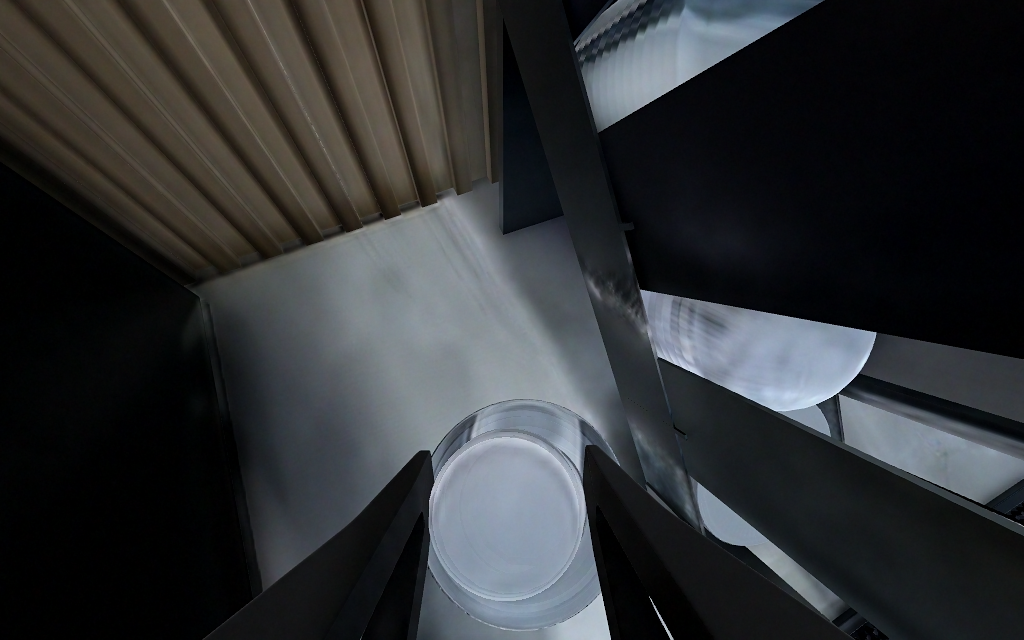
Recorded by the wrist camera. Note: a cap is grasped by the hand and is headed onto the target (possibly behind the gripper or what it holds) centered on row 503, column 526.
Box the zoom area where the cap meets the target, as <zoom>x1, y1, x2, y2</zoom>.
<zoom>340, 330, 650, 640</zoom>
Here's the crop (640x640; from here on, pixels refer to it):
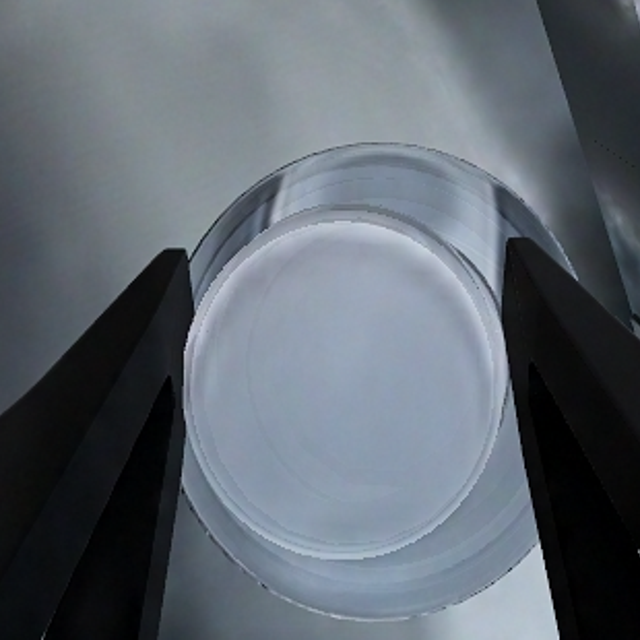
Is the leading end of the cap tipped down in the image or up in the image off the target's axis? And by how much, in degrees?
8° up
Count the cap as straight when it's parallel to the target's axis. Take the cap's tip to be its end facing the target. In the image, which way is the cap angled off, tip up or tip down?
Tip up
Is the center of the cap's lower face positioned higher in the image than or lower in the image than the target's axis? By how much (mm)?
1 mm higher
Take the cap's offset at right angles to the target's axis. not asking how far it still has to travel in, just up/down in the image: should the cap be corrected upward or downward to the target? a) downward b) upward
a
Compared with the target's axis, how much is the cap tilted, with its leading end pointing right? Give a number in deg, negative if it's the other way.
-1
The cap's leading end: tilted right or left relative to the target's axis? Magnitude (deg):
1° left
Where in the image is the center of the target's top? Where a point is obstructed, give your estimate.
(384, 357)
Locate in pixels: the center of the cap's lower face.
(347, 353)
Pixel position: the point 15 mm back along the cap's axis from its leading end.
(350, 370)
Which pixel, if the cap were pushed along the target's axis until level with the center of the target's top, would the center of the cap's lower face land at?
(347, 353)
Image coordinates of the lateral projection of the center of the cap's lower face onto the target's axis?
(386, 358)
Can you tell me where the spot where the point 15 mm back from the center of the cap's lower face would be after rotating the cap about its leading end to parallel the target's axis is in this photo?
(349, 352)
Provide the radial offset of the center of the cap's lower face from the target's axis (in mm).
6
